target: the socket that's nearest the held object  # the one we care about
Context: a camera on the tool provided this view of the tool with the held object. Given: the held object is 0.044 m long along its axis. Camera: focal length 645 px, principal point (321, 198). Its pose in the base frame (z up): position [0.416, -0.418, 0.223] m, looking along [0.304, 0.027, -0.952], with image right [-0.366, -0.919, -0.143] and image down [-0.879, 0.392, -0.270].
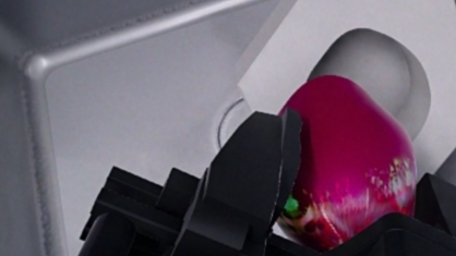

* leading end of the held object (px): (337, 149)
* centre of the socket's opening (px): (367, 98)
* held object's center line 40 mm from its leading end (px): (341, 237)
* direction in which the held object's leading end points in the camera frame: [0.00, -0.54, 0.84]
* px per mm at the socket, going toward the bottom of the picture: 3.0
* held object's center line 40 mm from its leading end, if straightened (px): (367, 209)
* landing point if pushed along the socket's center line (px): (318, 112)

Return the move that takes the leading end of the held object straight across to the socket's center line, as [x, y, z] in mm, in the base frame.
[-1.7, -16.3, -1.5]

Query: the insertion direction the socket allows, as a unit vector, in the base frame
[0.67, 0.00, -0.74]

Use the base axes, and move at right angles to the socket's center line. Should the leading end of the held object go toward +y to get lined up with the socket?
no

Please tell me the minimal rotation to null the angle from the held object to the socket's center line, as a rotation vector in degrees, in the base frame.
[8, 6, 7]

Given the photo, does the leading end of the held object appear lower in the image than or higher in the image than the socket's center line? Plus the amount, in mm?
lower, 4.0 mm

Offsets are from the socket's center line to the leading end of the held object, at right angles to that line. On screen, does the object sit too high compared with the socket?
No

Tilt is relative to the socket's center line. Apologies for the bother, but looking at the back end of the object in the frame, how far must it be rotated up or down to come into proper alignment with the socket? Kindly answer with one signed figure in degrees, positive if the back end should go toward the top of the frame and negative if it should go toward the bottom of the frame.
+9.7°

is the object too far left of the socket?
yes

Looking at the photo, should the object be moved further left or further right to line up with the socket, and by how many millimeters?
Further right, 16.0 mm
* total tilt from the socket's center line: 12.6°
